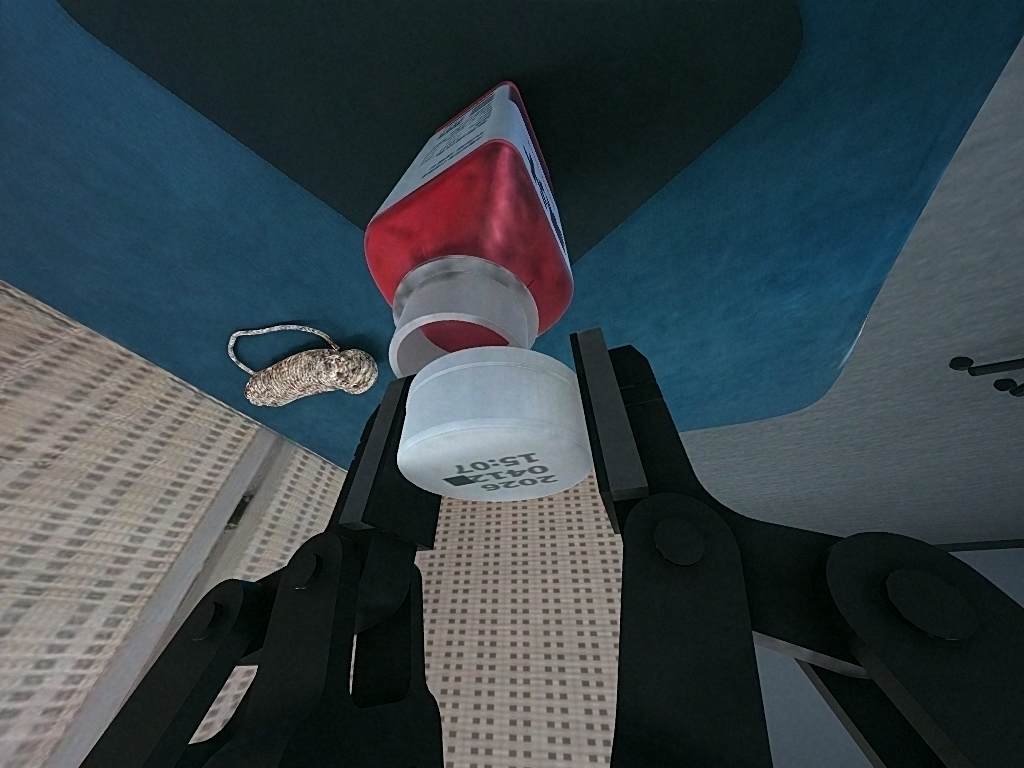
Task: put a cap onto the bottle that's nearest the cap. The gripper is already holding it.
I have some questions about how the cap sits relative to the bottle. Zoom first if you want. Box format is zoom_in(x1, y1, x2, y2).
zoom_in(310, 190, 660, 540)
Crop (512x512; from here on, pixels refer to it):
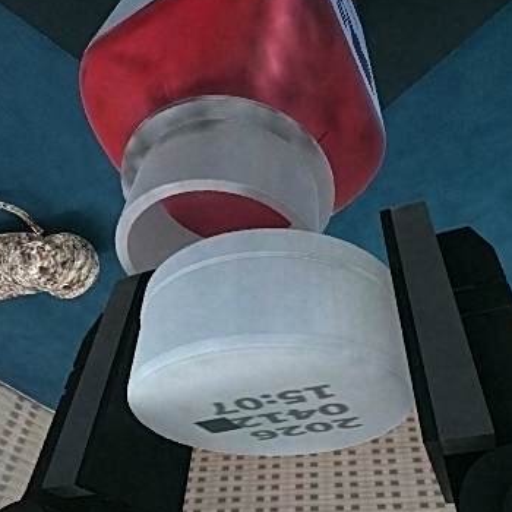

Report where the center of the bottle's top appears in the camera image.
(219, 262)

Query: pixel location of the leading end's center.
(274, 314)

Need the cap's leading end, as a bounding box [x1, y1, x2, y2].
[145, 226, 400, 369]

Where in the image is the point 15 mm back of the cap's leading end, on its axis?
(273, 403)

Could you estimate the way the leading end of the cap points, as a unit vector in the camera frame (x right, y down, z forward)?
[-0.02, -0.80, 0.60]

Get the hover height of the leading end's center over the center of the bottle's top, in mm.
8.3 mm

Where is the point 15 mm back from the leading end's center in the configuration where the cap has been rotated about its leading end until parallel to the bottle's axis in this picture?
(270, 400)

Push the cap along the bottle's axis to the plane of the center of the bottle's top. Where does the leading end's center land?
(276, 275)

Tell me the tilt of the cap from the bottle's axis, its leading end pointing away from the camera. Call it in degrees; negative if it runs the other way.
-3.4

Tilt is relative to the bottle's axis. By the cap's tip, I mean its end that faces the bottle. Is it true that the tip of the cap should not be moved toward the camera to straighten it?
Yes

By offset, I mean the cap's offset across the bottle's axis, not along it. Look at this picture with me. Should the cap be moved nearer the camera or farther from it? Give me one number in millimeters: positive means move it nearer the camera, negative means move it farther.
+1.6 mm

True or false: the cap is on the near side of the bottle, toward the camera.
False

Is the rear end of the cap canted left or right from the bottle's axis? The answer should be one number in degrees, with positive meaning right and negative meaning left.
2.5

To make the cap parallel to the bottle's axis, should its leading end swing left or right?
right
